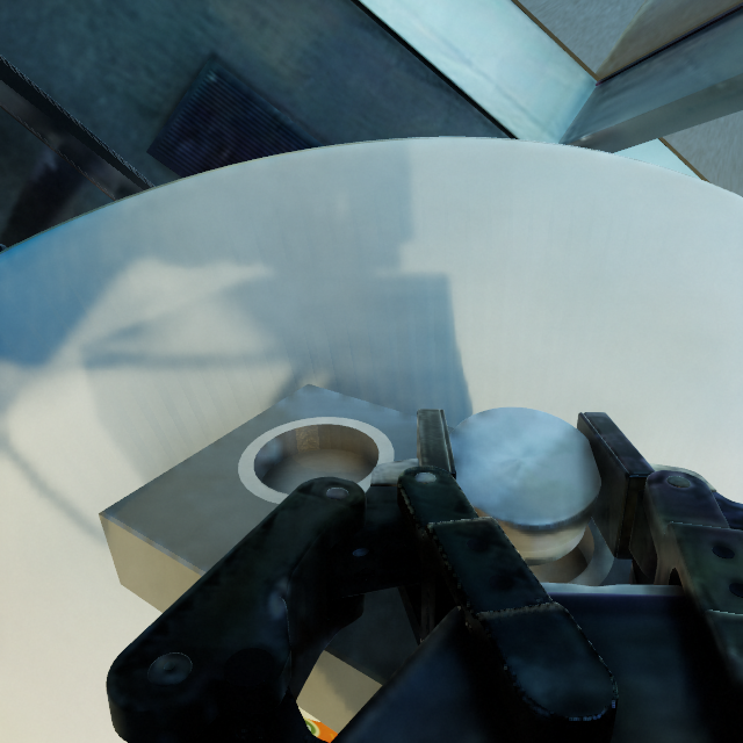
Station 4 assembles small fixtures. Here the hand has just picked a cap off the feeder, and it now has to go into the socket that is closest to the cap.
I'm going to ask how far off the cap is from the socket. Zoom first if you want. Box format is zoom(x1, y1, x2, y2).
zoom(390, 370, 690, 670)
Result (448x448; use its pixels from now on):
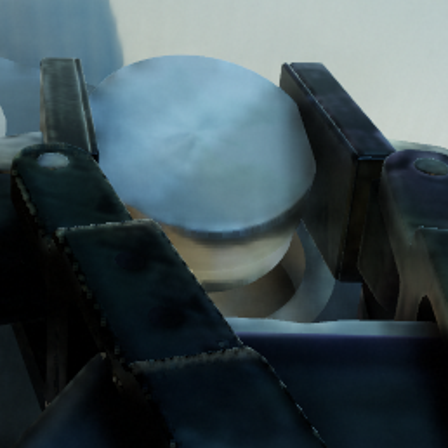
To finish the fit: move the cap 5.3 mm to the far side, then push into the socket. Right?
Not yet. That move goes the wrong way. Tilt the cap's tail end 3 deg left and 13 deg to the far side, pivoting on its leading end. Move the cap 5.3 mm to the near side. Then slide it straight in.
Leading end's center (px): [185, 199]
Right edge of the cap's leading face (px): [295, 215]
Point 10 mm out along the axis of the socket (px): [186, 197]
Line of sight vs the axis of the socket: 49 deg
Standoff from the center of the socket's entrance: 5.2 mm
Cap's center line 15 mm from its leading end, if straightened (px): [189, 130]
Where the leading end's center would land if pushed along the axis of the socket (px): [183, 222]
